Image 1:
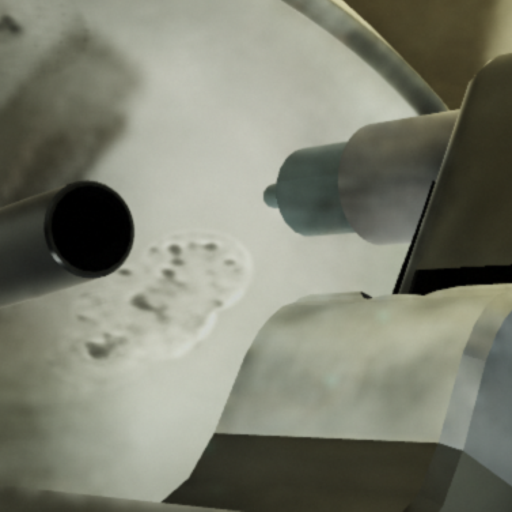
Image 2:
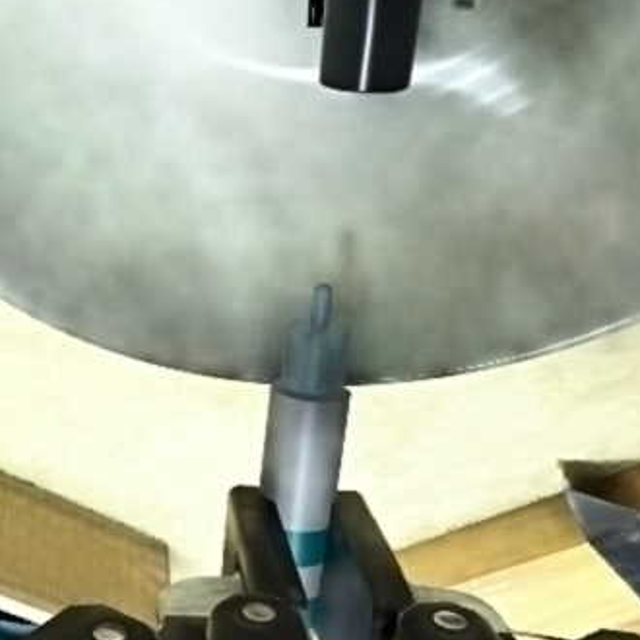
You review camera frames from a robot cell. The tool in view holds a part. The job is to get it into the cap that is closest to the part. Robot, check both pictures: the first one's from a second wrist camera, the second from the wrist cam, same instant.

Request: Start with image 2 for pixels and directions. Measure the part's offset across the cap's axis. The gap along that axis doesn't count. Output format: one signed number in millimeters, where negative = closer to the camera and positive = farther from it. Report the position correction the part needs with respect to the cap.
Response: 1.9

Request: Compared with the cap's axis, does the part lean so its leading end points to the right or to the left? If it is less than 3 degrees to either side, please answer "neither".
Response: neither

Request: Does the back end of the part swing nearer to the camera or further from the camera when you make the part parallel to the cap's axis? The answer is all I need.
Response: Further

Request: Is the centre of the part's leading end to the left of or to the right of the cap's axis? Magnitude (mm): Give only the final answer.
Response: 2.3 mm left

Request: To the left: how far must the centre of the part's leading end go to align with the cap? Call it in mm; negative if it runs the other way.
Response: -2.3
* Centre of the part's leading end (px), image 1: (267, 196)
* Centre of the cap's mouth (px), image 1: (92, 228)
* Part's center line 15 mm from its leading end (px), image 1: (368, 184)
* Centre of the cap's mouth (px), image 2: (363, 85)
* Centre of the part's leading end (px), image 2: (324, 283)
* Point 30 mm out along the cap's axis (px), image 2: (339, 290)
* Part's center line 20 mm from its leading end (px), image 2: (308, 409)
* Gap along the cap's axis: 28.3 mm
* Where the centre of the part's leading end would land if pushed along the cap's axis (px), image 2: (345, 86)
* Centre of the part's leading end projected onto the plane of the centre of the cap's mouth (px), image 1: (105, 248)

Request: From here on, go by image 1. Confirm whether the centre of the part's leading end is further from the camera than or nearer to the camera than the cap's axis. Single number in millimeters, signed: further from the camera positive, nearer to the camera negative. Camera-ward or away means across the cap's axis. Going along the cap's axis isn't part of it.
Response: 0.8

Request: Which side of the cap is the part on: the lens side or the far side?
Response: the far side
